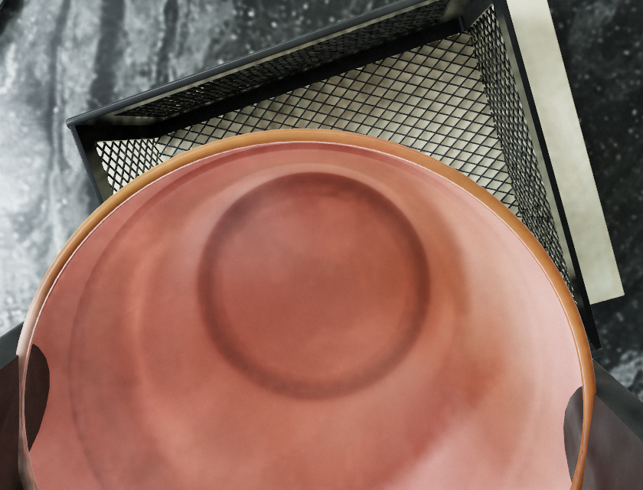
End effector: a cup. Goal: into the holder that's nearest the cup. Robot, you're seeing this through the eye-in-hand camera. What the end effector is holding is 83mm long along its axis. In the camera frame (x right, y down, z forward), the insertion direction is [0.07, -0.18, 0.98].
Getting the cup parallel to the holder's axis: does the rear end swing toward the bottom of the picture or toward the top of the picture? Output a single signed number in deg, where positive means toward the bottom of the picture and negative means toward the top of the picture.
1
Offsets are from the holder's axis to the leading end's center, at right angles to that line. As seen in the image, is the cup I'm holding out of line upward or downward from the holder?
downward
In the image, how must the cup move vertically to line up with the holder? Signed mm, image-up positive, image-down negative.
+11.8 mm
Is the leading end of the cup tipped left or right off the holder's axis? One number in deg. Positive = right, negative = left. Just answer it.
-4
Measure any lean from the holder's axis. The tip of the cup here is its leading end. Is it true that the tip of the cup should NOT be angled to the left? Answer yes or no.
yes
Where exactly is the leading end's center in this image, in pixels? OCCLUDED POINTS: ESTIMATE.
(313, 286)
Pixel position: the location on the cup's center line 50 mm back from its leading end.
(308, 348)
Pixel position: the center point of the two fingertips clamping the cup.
(308, 383)
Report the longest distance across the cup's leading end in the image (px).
224 px
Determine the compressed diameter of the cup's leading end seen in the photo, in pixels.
218 px
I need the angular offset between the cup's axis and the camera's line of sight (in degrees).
12°
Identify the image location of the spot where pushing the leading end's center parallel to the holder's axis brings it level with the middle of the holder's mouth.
(315, 283)
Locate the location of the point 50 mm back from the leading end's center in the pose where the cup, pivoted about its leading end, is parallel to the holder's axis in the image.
(288, 355)
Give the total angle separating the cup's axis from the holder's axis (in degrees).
4°
